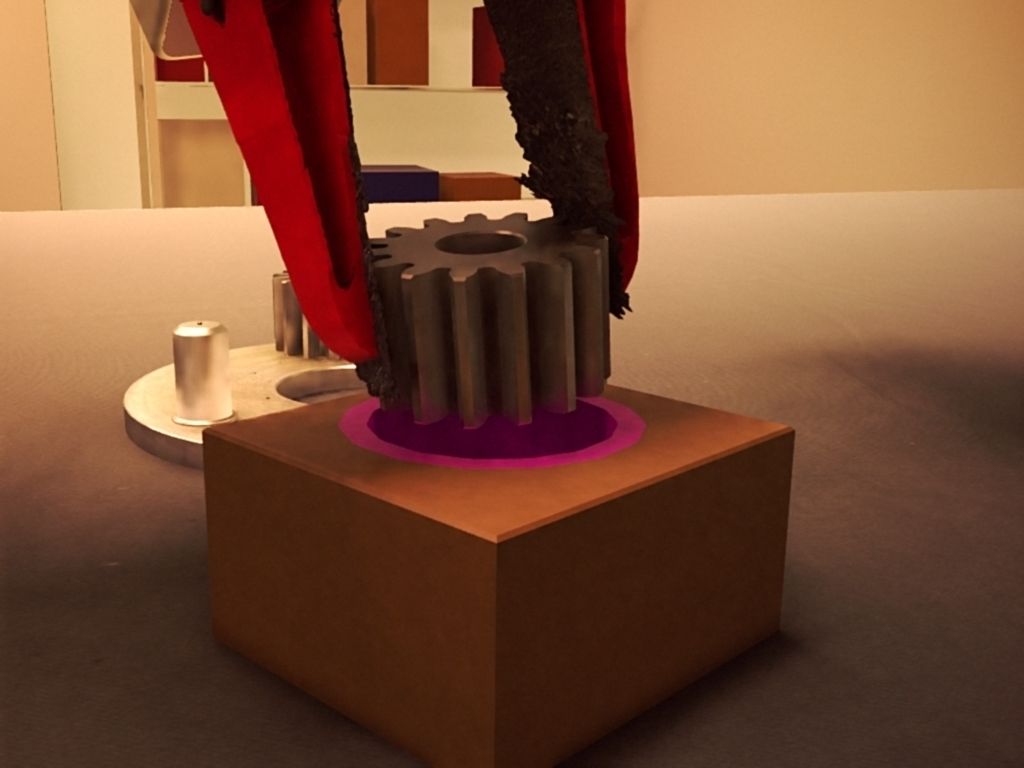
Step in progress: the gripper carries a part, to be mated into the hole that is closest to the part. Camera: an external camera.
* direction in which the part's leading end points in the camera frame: [0.05, 0.93, 0.37]
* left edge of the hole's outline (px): x=367, y=419

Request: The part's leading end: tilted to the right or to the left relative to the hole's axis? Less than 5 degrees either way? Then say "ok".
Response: ok

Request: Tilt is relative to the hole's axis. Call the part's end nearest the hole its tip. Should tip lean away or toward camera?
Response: toward
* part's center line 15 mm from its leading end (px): x=484, y=298
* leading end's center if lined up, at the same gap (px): x=493, y=380
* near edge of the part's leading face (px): x=489, y=429
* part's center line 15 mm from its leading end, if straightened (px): x=490, y=295
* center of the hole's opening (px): x=492, y=420
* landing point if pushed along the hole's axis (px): x=488, y=420
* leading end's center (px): x=489, y=380
